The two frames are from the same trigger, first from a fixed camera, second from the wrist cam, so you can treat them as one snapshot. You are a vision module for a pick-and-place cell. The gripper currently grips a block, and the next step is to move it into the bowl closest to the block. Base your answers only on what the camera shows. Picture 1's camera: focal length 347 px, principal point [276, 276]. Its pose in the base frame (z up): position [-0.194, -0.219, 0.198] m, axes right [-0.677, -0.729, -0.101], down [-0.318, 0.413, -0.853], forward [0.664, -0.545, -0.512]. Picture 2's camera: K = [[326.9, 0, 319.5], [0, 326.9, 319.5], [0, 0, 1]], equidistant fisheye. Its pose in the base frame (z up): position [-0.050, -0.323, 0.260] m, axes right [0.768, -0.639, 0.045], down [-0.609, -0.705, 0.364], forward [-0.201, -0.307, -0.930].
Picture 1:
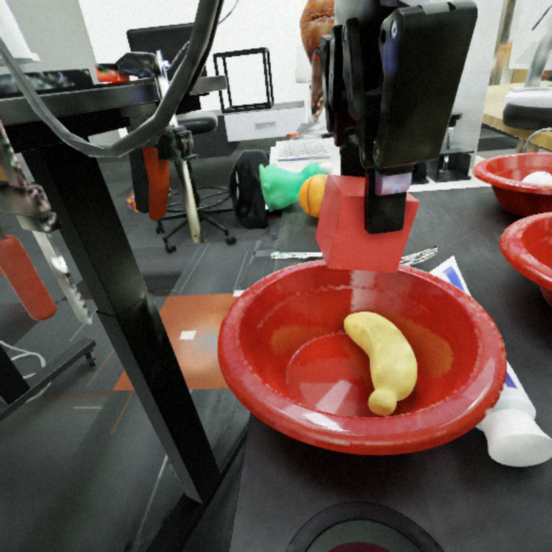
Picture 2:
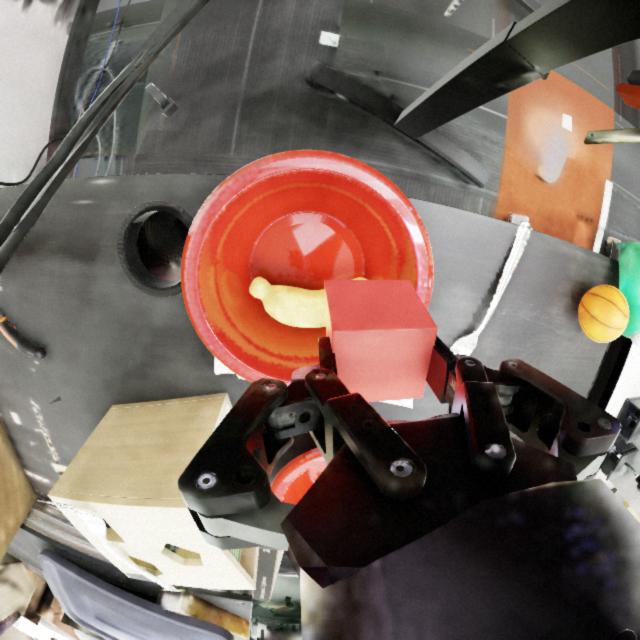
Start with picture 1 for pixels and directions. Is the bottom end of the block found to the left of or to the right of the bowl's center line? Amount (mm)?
0.1 mm right
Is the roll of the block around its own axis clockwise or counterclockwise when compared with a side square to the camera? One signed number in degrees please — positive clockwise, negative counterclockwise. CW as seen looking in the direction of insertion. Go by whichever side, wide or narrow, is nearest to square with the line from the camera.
-21
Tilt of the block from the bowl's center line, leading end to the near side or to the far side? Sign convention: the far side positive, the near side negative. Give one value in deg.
-4
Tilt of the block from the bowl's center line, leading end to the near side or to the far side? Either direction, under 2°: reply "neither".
Near side
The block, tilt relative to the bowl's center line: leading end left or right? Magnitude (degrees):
13° left
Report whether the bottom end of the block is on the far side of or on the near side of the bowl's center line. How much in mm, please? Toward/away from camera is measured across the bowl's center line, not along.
35.0 mm to the far side
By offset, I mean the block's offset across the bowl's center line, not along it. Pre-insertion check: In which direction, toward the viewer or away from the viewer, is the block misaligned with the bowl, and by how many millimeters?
Away from the viewer, 35.0 mm
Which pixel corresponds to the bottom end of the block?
[353, 254]
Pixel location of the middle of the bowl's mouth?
[351, 319]
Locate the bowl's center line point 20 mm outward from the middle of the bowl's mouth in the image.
[352, 294]
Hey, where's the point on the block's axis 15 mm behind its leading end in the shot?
[358, 234]
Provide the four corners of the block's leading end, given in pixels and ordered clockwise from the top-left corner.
[314, 236], [374, 242], [397, 275], [326, 268]
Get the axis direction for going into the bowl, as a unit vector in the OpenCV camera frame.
[0.10, 0.85, 0.51]
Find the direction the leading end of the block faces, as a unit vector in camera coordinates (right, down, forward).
[-0.14, 0.86, 0.49]
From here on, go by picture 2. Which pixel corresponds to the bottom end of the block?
[366, 314]
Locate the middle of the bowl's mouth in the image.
[307, 286]
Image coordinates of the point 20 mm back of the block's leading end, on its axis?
[372, 334]
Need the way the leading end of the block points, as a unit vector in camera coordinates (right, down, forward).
[-0.05, -0.58, 0.82]
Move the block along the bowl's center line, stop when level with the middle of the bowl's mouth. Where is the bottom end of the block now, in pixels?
[358, 298]
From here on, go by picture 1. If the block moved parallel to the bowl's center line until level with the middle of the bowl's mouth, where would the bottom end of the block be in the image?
[352, 289]
